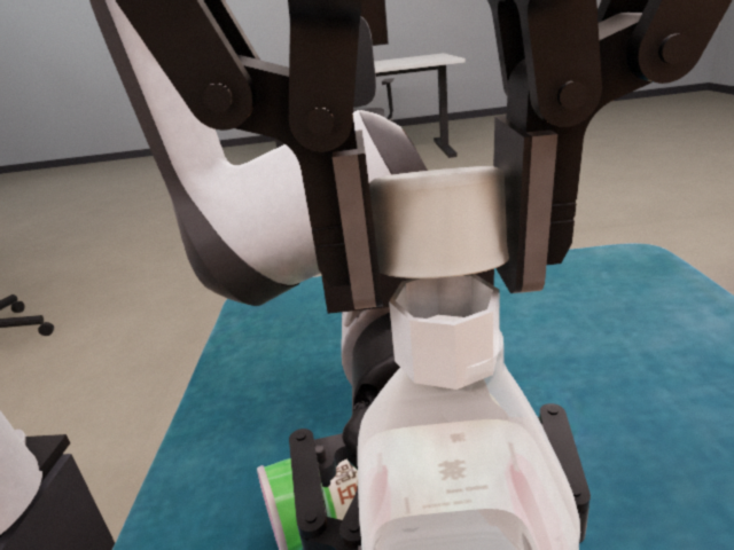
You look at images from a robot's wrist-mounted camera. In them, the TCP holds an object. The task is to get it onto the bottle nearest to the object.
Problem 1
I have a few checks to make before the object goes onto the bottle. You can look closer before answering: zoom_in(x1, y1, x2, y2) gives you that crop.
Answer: zoom_in(310, 150, 550, 390)
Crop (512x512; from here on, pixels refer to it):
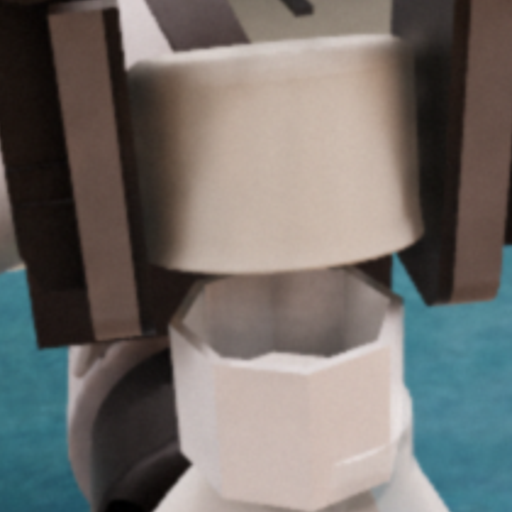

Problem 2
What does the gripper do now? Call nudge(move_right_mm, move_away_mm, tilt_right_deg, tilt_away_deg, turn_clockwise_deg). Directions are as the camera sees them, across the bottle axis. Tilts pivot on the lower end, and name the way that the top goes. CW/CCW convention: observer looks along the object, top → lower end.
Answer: nudge(0.6, -5.0, 2, -13, 0)

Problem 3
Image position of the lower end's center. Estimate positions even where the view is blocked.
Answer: x=277, y=238

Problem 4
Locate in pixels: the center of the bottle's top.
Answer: x=286, y=310

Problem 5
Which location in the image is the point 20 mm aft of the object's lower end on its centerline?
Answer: x=265, y=60

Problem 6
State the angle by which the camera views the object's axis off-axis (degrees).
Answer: 78°

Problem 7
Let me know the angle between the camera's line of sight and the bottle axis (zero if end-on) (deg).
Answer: 61°

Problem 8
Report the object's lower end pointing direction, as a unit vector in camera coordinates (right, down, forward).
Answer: [0.10, 0.97, 0.23]

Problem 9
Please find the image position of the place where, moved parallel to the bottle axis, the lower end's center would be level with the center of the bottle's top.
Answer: x=279, y=289

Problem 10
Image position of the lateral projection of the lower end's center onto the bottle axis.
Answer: x=283, y=258
